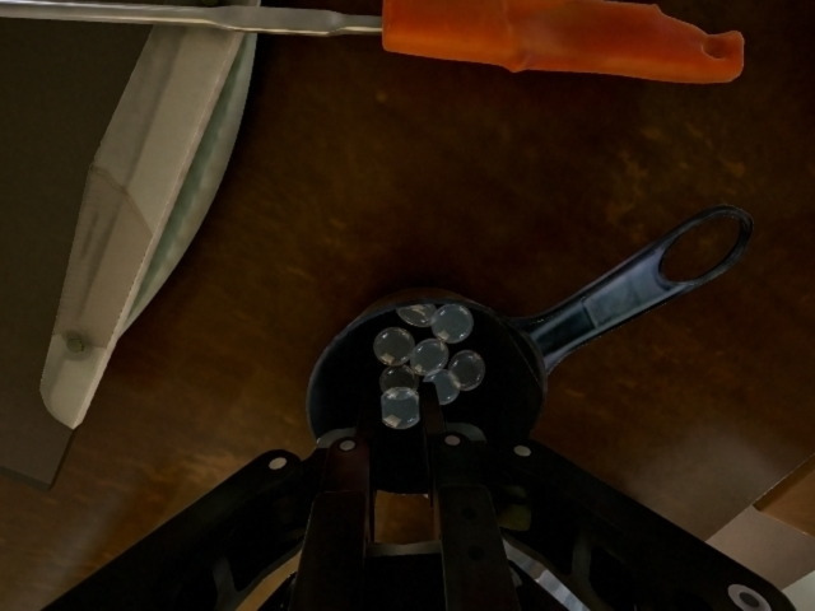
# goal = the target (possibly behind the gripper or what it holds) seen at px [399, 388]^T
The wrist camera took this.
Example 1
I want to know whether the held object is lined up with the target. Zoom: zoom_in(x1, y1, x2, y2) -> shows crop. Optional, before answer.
zoom_in(330, 340, 460, 470)
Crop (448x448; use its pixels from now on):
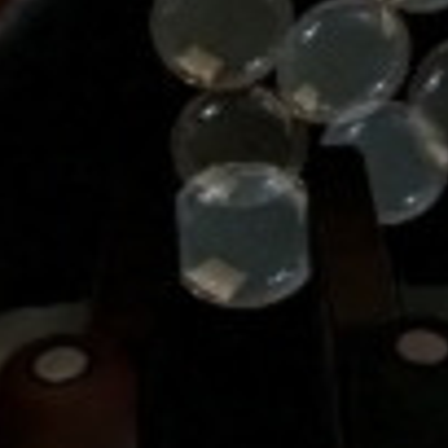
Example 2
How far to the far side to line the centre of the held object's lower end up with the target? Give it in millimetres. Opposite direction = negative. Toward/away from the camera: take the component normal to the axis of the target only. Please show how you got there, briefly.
Leading end at (244, 217), target at (241, 169)
Gap along the axis ≈ 16.8 mm
Pushed straight on, it lands at (240, 138)
Its miss has a component of 30.4 px to the near side
Scale that way ≈ 6.31 px/mm
Offset = 30.4 / 6.31 = 4.8 mm
Answer: 4.8
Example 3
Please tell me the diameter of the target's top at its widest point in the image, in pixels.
85 px
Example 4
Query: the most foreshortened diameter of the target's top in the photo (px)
71 px
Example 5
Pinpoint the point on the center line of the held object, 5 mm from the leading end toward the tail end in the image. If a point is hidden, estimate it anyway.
(244, 243)
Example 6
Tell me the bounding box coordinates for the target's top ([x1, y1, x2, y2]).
[198, 133, 283, 204]
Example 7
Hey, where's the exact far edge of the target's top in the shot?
(242, 204)
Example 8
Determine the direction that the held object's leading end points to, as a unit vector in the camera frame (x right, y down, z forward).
[-0.03, -0.36, 0.93]
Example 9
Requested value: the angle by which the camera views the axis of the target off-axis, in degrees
35°
